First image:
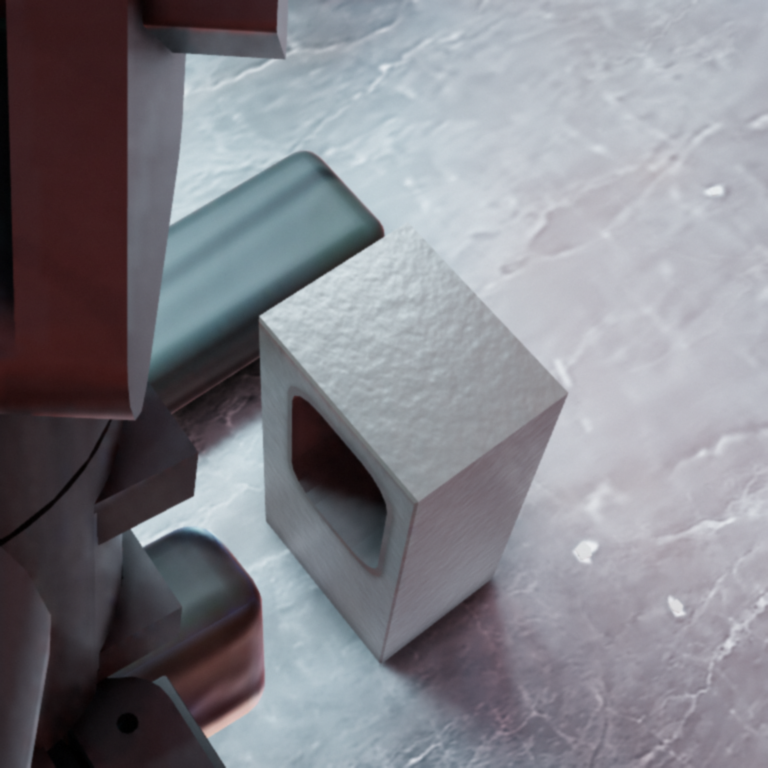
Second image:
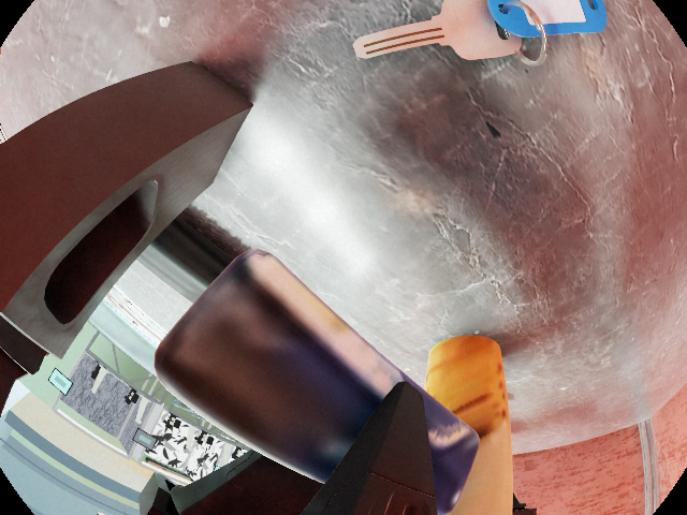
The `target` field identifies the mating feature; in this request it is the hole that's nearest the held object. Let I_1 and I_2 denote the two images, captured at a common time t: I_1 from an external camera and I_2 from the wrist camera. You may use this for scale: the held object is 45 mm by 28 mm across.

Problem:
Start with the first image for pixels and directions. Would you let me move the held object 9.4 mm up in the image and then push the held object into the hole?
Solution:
No. Tilt the held object's tail end 6° down in the image and 7° farther from the camera, pivoting on its leading end. Turn it 13° clockwise, as seen from its tail end. Then make that move, and guide it straight in.
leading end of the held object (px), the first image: (242, 606)
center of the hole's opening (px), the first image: (336, 485)
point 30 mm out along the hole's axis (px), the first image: (224, 563)
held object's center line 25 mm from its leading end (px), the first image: (138, 666)
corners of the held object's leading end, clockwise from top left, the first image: (211, 519), (267, 589), (270, 687), (219, 620)
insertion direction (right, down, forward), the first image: [0.78, -0.53, 0.34]
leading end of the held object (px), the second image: (196, 300)
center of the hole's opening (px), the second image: (105, 252)
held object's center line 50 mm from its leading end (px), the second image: (329, 407)
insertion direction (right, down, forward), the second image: [-0.76, -0.58, -0.30]
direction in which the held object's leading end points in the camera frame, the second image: [-0.68, -0.69, -0.24]
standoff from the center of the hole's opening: 32.2 mm
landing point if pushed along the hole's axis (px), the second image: (108, 230)
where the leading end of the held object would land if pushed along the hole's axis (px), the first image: (361, 520)
